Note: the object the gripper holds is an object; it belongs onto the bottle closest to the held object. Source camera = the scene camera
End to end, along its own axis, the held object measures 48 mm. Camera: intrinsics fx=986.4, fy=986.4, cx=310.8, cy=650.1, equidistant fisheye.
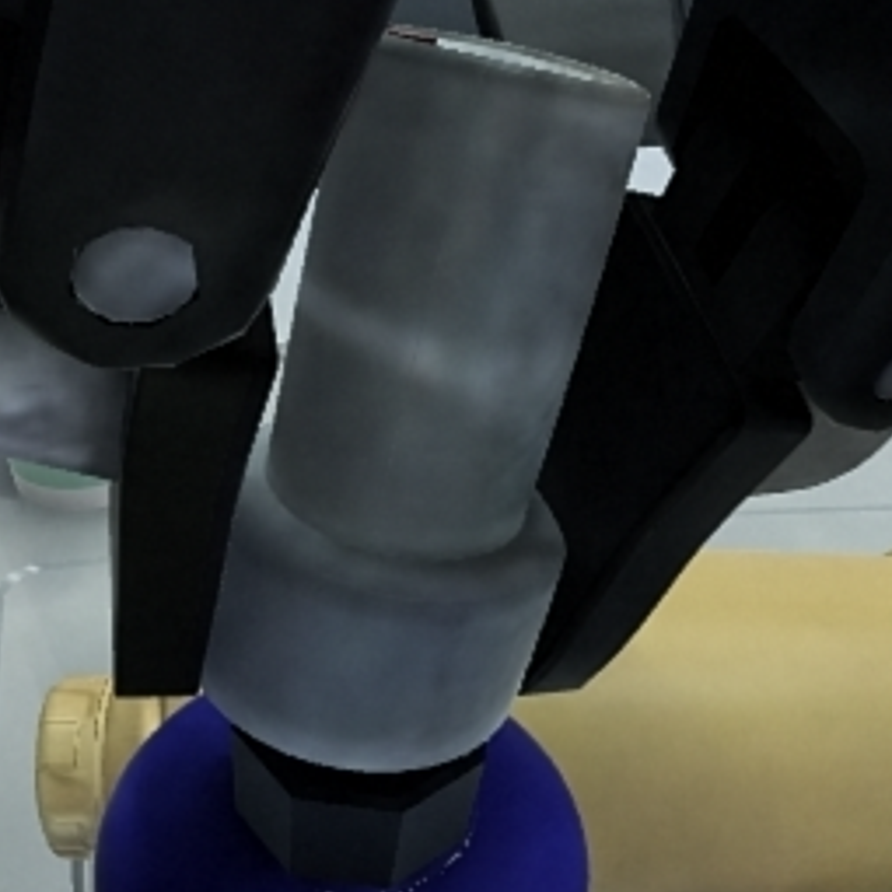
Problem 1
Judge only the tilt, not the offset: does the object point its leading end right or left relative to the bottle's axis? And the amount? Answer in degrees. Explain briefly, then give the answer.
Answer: Leading end at [353, 648]
30 mm back along its center line: [426, 306]
If it were straight, that would be at [378, 318]
The difference has a component of 48.1 px right
At about 15.49 px/mm, that's 48.1 / 15.49 = 3.1 mm
Its back end leans asin(3.1 / 30) = 6° that way, so its leading end points left
Answer: 6 degrees left
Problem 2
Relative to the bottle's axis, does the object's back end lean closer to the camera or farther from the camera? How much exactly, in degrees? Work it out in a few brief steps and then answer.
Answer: Leading end at [353, 648]
30 mm back along its center line: [426, 306]
If it were straight, that would be at [378, 318]
The difference has a component of 21.1 px farther from the camera
At about 6.72 px/mm, that's 21.1 / 6.72 = 3.1 mm
Its back end leans asin(3.1 / 30) = 6° that way, so its leading end points closer to the camera
Answer: 6 degrees farther
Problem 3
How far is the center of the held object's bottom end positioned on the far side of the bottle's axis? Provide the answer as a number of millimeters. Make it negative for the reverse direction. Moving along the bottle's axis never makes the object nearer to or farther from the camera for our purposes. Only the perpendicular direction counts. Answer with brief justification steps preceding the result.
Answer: Leading end at [353, 648], bottle at [363, 704]
Gap along the axis ≈ 4.7 mm
Pushed straight on, it lands at [350, 686]
Its miss has a component of 17.1 px farther from the camera
Scale that way ≈ 8.78 px/mm
Offset = 17.1 / 8.78 = 1.9 mm
Answer: +1.9
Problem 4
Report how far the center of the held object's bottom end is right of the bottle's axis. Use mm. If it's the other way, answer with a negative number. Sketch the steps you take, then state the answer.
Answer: Leading end at [353, 648], bottle at [363, 704]
Gap along the axis ≈ 4.7 mm
Pushed straight on, it lands at [350, 686]
Its miss has a component of 14.9 px left
Scale that way ≈ 11.7 px/mm
Offset = 14.9 / 11.7 = 1.3 mm
Answer: -1.3
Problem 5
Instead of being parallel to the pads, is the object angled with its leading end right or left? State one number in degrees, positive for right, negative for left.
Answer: 0
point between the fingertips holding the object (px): [342, 597]
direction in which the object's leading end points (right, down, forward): [-0.14, 0.75, 0.65]
